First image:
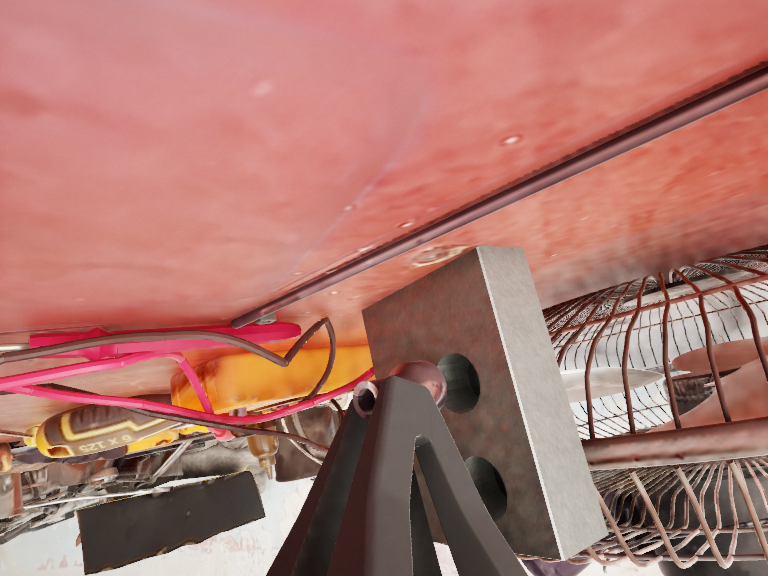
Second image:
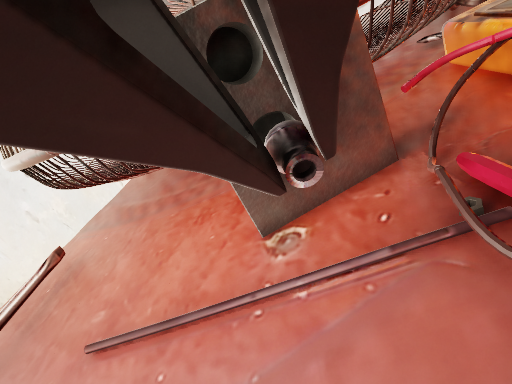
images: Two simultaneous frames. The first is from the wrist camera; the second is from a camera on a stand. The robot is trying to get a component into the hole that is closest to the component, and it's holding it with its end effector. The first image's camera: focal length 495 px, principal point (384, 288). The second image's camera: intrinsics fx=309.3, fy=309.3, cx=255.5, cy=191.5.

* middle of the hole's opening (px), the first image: (456, 383)
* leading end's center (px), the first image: (427, 387)
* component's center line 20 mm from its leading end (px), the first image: (379, 397)
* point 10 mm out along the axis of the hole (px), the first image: (430, 388)
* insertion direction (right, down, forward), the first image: [0.81, -0.04, 0.58]
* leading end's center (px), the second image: (288, 142)
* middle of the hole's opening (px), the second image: (274, 137)
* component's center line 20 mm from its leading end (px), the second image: (299, 165)
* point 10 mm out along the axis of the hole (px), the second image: (283, 143)
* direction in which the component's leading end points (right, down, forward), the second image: [-0.06, -0.45, 0.89]
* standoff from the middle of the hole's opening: 9.5 mm
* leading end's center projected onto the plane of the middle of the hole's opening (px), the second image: (279, 136)
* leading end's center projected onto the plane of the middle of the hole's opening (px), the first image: (451, 382)
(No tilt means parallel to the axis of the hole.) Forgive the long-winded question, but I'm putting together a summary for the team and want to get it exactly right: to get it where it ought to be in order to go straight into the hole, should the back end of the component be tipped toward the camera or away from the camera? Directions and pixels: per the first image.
Away
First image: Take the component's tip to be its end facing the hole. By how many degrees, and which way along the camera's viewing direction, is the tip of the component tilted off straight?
11° away from the camera
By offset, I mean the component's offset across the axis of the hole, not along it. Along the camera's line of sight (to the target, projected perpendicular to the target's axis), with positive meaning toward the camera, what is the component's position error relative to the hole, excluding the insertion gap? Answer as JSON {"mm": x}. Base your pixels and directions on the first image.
{"mm": -1.8}
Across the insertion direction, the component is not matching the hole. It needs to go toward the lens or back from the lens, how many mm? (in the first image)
Toward the lens, 1.8 mm.
